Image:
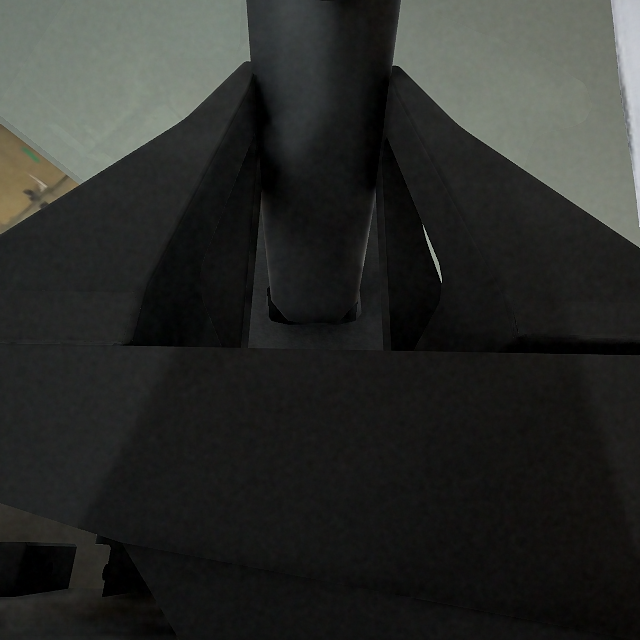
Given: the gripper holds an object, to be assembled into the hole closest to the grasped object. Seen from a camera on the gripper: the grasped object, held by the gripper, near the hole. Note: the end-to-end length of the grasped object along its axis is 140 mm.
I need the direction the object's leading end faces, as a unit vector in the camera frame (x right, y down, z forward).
[-0.03, 0.68, 0.74]
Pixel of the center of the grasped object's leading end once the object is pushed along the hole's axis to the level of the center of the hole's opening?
[313, 315]
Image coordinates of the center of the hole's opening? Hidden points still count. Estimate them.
[313, 300]
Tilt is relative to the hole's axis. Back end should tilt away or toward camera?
toward
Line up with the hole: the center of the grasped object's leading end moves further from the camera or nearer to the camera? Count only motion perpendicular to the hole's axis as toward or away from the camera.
further
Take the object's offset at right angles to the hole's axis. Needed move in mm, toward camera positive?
-6.1 mm
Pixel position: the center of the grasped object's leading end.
[313, 310]
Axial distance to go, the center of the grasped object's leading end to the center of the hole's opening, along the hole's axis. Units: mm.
2.2 mm
